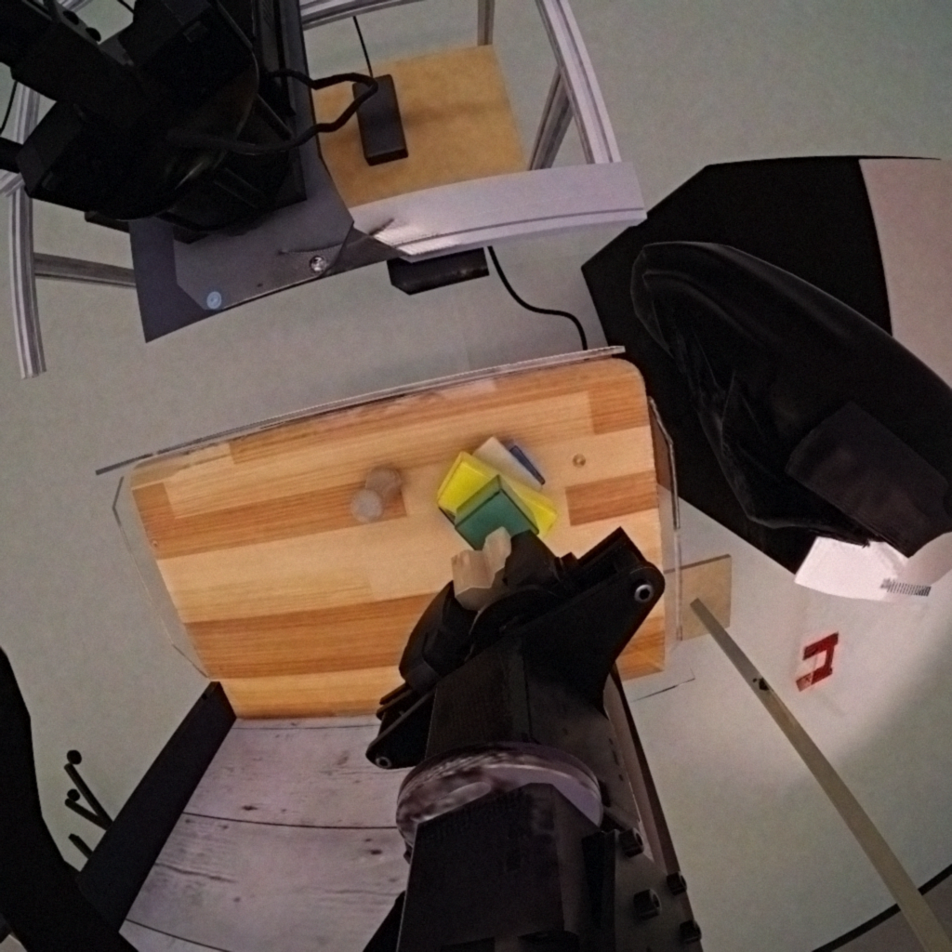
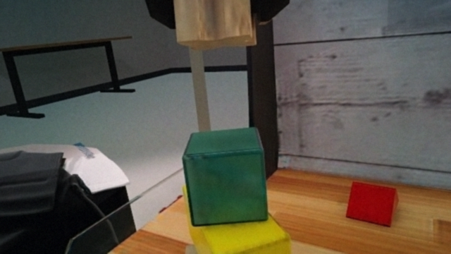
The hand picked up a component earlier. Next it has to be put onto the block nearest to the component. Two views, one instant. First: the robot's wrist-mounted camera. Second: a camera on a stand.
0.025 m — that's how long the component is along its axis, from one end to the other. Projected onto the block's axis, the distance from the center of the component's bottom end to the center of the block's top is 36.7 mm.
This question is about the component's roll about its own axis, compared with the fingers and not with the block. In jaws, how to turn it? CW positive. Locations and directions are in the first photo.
-7.7°
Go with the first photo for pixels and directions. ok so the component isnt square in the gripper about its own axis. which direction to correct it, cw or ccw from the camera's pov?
ccw
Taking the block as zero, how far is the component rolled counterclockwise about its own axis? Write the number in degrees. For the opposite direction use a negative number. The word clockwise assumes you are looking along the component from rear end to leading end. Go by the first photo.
-7.5
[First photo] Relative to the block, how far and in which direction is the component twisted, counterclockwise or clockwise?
It's twisted 7.5° clockwise.
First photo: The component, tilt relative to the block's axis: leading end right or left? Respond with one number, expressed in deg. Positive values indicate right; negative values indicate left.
-4.7
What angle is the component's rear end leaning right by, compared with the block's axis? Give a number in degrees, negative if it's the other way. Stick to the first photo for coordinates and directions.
+4.7
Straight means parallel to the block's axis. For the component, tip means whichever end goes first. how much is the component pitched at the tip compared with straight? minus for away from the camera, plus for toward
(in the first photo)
+9.2°
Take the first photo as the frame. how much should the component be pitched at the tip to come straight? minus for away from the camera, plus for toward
-9.2°
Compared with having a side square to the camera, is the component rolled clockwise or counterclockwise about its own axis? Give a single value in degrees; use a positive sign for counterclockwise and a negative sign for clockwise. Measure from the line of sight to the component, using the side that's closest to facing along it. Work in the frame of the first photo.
+20.8
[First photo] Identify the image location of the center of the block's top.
[497, 530]
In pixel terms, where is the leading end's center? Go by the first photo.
[492, 563]
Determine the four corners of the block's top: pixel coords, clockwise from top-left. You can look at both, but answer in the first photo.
[452, 528], [501, 488], [541, 533], [493, 571]
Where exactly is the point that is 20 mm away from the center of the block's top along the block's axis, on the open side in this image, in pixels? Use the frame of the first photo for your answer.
[499, 547]
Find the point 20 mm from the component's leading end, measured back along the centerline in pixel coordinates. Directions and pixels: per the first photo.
[499, 593]
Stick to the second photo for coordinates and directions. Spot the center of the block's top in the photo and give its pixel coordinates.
[223, 139]
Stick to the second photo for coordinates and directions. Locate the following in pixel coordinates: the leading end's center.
[219, 44]
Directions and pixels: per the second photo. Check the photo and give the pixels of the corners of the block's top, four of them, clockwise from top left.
[190, 132], [257, 125], [263, 148], [180, 156]
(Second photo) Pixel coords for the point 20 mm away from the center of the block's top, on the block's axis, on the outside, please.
[217, 89]
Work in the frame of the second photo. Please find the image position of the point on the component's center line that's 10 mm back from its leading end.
[217, 15]
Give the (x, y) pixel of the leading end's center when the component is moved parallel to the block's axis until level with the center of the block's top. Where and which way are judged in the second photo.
[229, 140]
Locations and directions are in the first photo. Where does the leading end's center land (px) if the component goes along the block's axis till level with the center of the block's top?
[489, 531]
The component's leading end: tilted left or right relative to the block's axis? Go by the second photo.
left
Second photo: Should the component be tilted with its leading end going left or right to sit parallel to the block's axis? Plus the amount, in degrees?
right, 1.8 degrees
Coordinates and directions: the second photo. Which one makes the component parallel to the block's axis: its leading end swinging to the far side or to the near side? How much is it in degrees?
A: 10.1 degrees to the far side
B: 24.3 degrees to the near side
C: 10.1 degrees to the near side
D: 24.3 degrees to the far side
A
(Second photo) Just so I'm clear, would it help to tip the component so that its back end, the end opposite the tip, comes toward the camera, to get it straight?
Yes
